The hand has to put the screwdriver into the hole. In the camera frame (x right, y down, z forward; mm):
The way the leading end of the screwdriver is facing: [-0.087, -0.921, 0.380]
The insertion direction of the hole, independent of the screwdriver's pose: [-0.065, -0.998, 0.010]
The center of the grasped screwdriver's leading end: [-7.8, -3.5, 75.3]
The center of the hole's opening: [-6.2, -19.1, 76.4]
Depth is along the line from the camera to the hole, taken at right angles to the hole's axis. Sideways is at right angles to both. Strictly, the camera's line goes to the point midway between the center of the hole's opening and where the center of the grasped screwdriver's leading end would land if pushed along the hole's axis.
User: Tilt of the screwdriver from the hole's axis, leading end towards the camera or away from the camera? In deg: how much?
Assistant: away, 22 degrees
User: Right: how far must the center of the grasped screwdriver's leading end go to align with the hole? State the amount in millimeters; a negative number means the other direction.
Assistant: 2.7
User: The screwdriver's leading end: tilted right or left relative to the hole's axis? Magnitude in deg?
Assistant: 0 degrees
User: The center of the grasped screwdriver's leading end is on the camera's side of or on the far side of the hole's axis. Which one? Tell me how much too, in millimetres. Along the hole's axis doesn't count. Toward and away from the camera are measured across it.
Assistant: camera's side, 0.7 mm
